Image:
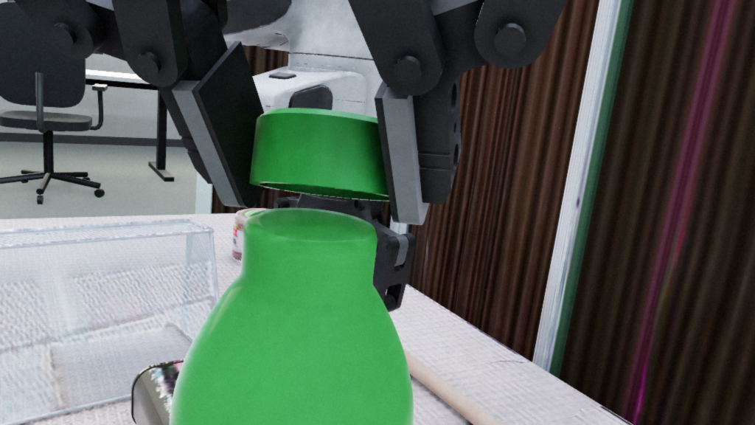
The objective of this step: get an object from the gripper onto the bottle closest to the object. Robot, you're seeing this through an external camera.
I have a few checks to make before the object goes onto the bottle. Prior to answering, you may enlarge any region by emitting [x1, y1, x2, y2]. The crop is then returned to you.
[180, 80, 450, 350]
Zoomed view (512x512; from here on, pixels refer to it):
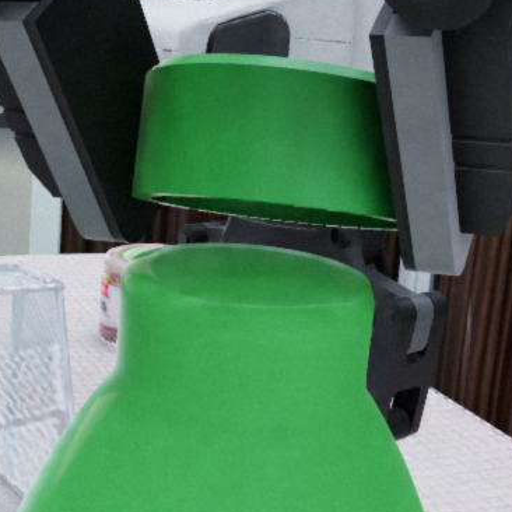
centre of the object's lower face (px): [281, 213]
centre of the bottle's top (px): [251, 272]
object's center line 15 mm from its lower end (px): [293, 104]
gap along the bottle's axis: 7.8 mm
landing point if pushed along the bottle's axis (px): [276, 269]
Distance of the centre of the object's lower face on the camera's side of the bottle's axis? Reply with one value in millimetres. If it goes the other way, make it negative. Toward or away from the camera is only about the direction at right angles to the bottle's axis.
-3.1
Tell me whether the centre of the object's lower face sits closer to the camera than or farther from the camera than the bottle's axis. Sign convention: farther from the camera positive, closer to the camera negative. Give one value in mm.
+3.1
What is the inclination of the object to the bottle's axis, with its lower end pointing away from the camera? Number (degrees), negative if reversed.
-15
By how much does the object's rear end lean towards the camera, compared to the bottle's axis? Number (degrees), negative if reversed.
-15
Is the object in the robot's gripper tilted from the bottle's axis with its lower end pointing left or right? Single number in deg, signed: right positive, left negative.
-1
